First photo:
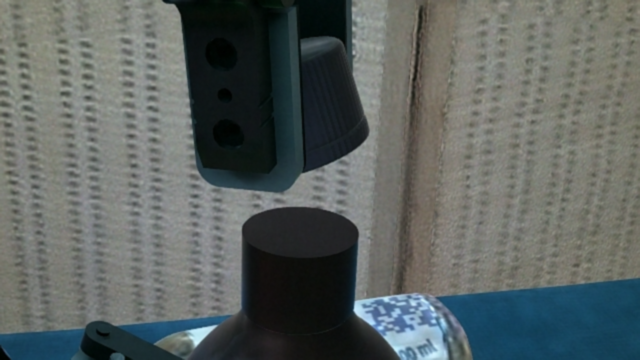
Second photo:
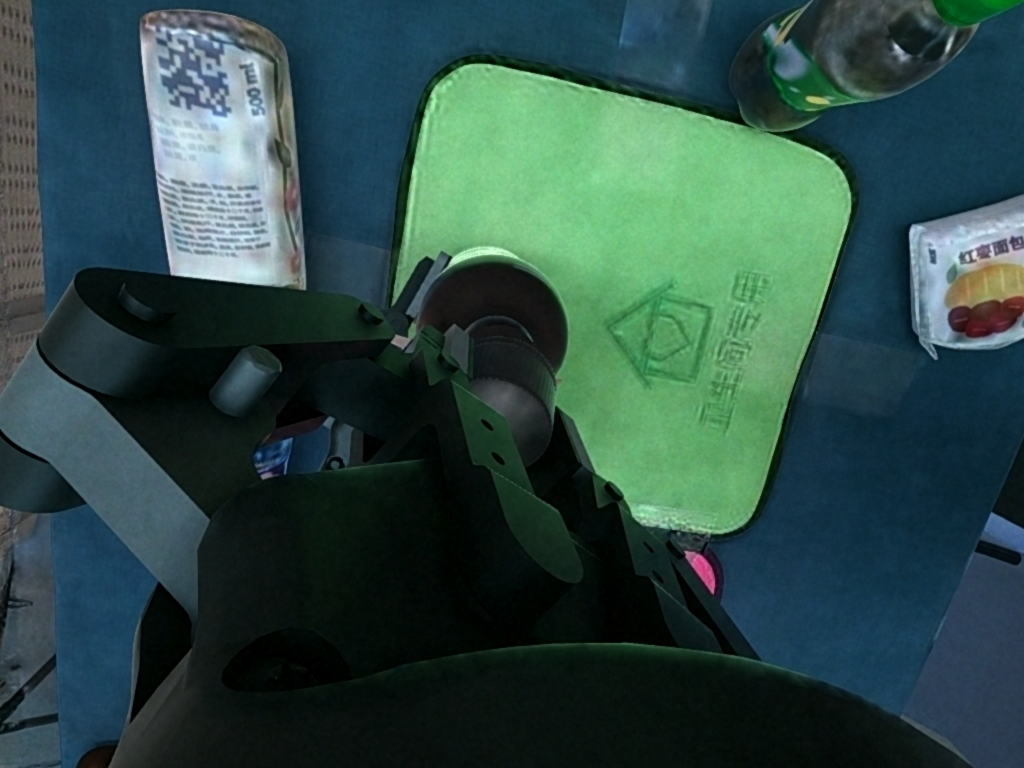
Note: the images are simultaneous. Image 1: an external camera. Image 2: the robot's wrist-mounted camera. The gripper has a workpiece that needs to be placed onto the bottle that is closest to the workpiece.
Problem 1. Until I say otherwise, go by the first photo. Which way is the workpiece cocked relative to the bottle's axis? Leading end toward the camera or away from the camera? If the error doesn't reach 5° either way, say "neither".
neither
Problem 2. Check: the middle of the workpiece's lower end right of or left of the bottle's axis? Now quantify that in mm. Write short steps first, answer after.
Leading end at (301, 152), bottle at (300, 230)
Gap along the axis ≈ 19.8 mm
Pushed straight on, it lands at (297, 230)
Its miss has a component of 2.9 px left
Scale that way ≈ 4.21 px/mm
Offset = 2.9 / 4.21 = 0.7 mm
So: 0.7 mm left
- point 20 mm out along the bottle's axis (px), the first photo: (304, 151)
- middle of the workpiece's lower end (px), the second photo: (501, 384)
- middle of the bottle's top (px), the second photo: (498, 366)
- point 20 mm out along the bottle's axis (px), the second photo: (502, 382)
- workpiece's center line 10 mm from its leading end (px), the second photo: (497, 402)
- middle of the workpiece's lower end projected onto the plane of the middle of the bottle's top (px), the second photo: (497, 368)
